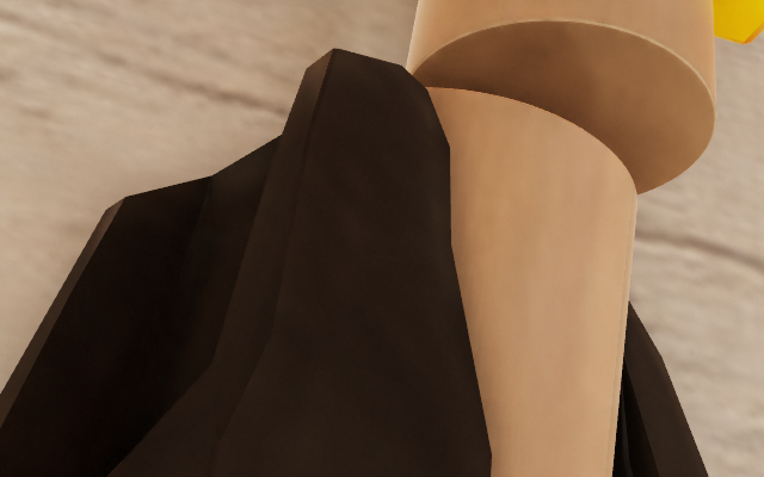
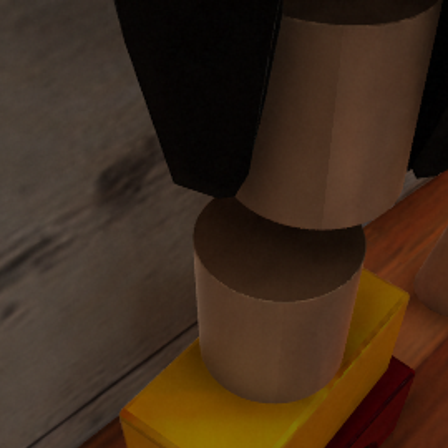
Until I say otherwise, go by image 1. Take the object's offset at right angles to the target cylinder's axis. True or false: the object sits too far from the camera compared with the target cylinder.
False
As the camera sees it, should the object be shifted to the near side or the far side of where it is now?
the far side
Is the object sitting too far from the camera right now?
No
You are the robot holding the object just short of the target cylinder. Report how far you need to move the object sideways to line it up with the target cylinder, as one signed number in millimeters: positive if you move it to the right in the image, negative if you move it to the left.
+7 mm
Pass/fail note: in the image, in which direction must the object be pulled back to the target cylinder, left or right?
Right
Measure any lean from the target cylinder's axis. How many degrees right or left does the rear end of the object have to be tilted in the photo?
3° right.
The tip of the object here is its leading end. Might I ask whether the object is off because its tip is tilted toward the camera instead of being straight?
Yes
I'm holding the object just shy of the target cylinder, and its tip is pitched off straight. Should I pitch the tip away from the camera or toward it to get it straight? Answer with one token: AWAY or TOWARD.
AWAY
